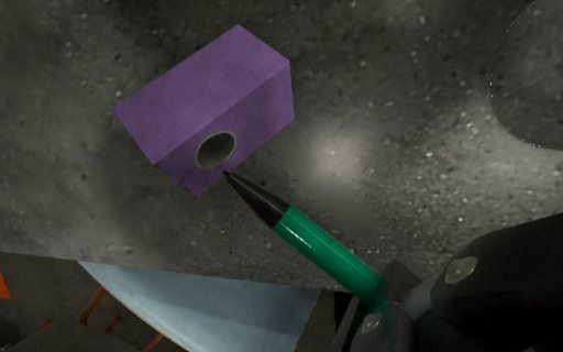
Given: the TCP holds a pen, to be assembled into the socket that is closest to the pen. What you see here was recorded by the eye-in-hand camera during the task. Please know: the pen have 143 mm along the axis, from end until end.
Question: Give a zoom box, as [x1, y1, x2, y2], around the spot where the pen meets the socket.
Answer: [150, 100, 320, 270]
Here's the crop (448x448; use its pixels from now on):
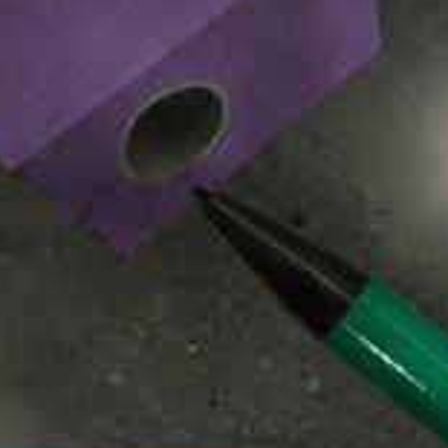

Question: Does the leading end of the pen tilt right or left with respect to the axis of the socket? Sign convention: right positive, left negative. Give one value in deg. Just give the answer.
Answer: -10

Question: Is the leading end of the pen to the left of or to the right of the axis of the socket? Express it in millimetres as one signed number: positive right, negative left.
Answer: -2.9

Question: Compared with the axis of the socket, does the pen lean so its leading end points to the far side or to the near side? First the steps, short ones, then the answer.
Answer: If it were straight, the pen would be seen about 59° from end-on
It's seen about 76° from end-on
Its tail end leans 76 - 59 = 17° to the far side, so its leading end points to the near side
=> Near side

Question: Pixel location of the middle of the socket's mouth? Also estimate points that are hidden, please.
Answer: x=175, y=133

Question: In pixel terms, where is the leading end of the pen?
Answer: x=194, y=188

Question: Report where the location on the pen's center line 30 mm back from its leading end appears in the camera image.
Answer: x=381, y=337

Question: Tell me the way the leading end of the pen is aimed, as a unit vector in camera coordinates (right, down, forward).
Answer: [-0.79, -0.61, 0.04]

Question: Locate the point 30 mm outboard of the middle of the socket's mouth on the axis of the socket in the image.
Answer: x=323, y=297

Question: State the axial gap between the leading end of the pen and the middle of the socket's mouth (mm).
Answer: 8.0 mm

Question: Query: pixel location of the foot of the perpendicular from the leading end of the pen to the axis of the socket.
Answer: x=211, y=172

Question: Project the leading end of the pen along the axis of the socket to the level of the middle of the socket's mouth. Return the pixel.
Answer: x=159, y=148
